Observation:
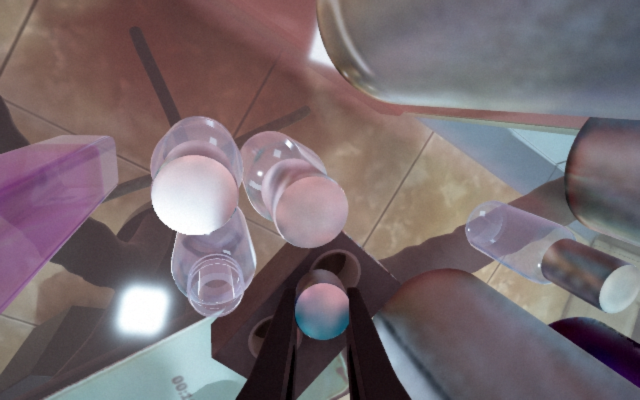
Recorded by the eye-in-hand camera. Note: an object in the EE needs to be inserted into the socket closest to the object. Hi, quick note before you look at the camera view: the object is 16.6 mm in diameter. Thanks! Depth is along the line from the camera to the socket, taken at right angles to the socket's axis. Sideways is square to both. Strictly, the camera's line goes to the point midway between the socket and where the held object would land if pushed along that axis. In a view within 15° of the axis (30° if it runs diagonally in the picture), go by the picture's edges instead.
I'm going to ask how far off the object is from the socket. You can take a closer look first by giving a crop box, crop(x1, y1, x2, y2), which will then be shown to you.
crop(250, 230, 380, 360)
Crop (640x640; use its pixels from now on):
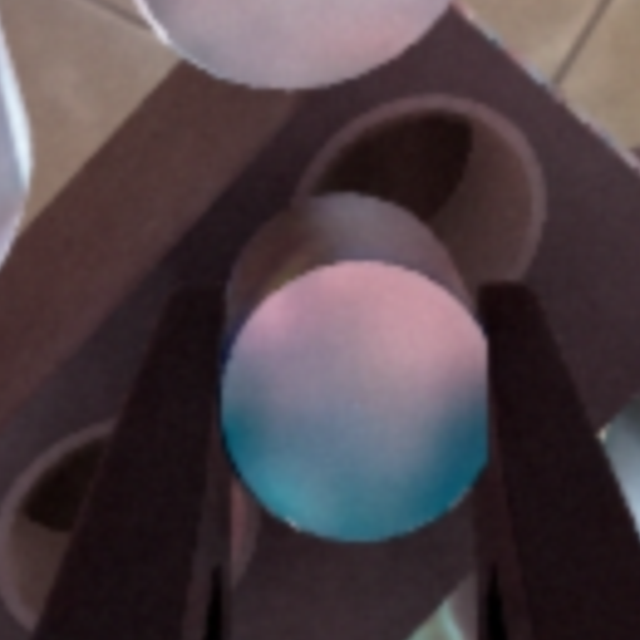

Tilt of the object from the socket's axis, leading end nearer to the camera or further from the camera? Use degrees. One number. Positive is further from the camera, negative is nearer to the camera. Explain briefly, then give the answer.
Leading end at (343, 313)
20 mm back along its center line: (359, 393)
If it were straight, that would be at (433, 476)
The difference has a component of 97.0 px nearer to the camera
At about 14.03 px/mm, that's 97.0 / 14.03 = 6.9 mm
Its back end leans asin(6.9 / 20) = 20° that way, so its leading end points further from the camera
Final answer: 20

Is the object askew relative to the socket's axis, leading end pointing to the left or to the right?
right

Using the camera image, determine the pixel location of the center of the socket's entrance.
(418, 222)

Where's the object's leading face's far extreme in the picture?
(404, 415)

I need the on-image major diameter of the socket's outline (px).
242

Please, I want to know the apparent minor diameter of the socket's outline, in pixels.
207

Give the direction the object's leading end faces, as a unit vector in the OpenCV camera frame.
[-0.05, 0.00, 1.00]

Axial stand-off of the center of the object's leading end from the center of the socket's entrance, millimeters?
4.3 mm

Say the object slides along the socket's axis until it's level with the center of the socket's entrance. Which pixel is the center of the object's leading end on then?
(327, 283)
